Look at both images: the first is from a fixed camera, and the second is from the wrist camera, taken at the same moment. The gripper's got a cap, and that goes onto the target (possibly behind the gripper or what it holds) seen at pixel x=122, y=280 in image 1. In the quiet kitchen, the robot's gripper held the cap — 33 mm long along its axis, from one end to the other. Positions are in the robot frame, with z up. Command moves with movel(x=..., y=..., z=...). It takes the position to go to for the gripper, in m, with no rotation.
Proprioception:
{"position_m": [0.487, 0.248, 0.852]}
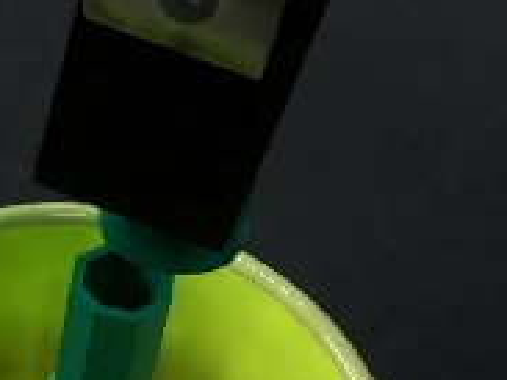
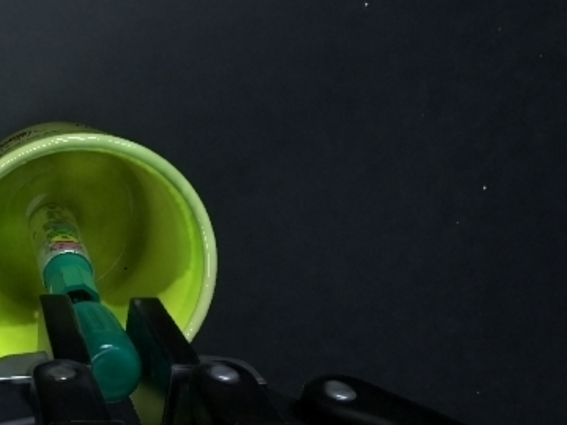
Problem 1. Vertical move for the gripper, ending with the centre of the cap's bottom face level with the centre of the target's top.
movel(x=0.487, y=0.248, z=0.842)
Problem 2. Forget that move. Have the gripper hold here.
movel(x=0.487, y=0.248, z=0.852)
